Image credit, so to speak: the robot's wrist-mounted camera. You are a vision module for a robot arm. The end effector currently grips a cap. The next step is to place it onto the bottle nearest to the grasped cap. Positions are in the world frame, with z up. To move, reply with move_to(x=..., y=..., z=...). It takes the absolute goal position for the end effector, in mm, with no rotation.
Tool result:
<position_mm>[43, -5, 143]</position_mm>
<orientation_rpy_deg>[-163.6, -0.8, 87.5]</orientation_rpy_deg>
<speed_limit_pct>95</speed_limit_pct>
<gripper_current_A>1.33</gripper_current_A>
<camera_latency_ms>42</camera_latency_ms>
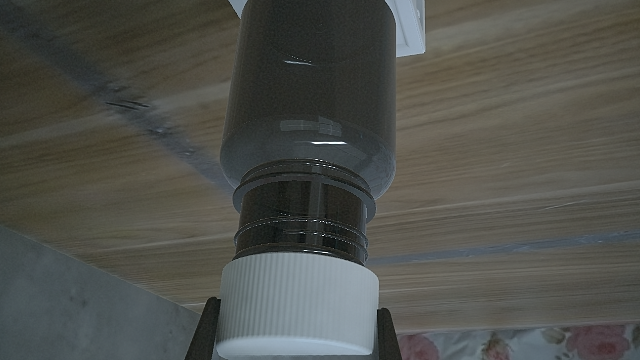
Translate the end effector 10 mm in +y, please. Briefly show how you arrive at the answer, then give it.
Now at [43, -5, 143]
Move by [0, 10, 0]
x: 43 + 0 = 43
y: -5 + 10 = 5
z: 143 + 0 = 143
Final answer: move_to(x=43, y=5, z=143)

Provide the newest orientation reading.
[-163.6, -0.8, 87.5]
